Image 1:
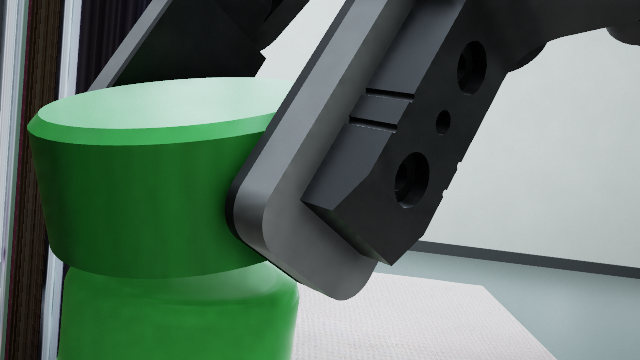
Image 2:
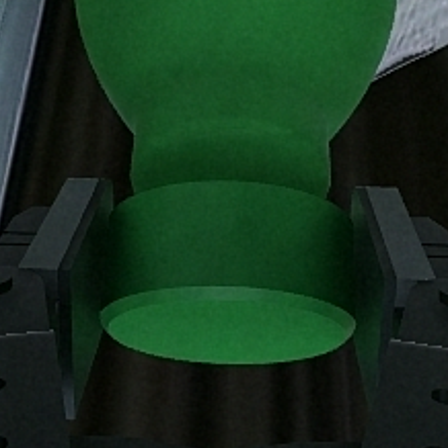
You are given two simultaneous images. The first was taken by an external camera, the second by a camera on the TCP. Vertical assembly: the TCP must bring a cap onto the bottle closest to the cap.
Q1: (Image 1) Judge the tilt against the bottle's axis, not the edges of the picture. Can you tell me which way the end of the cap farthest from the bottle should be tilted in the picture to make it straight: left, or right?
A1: Right
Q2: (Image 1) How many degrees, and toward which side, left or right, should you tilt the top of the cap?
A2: 12 degrees, right
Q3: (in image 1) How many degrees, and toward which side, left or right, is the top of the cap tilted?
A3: 12 degrees, left
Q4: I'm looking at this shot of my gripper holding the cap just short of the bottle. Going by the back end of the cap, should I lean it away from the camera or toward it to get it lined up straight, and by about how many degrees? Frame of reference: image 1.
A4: Away from the camera, 8°
